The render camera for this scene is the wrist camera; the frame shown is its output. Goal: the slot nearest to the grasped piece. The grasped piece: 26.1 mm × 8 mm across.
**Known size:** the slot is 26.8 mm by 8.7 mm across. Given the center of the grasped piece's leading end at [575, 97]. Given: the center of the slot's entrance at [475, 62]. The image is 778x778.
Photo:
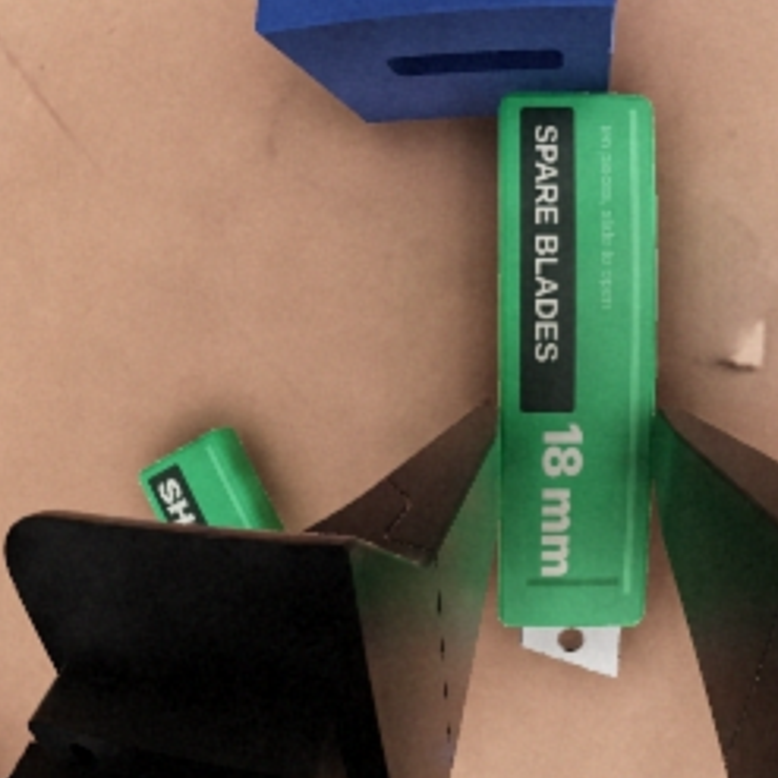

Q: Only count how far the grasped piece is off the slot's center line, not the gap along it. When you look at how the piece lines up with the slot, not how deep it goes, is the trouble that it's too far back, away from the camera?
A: Yes
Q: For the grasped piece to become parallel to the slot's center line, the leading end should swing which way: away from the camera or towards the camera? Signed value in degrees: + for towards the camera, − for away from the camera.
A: 0
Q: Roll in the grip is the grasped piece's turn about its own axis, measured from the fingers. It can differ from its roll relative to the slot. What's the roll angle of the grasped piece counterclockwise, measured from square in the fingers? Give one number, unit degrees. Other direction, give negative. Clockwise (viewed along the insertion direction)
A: 0
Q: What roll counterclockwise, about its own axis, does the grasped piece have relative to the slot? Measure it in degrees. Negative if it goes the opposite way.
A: -6
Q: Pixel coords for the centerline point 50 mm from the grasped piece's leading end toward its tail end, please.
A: [576, 388]
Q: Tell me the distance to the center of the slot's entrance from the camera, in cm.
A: 10.8 cm
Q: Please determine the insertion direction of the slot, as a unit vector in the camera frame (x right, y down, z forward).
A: [0.00, -1.00, -0.06]
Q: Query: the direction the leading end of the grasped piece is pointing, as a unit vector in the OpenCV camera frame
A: [0.00, -1.00, -0.05]
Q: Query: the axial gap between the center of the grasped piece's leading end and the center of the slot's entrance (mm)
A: 1.1 mm
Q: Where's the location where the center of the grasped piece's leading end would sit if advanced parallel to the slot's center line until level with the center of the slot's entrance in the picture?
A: [575, 91]
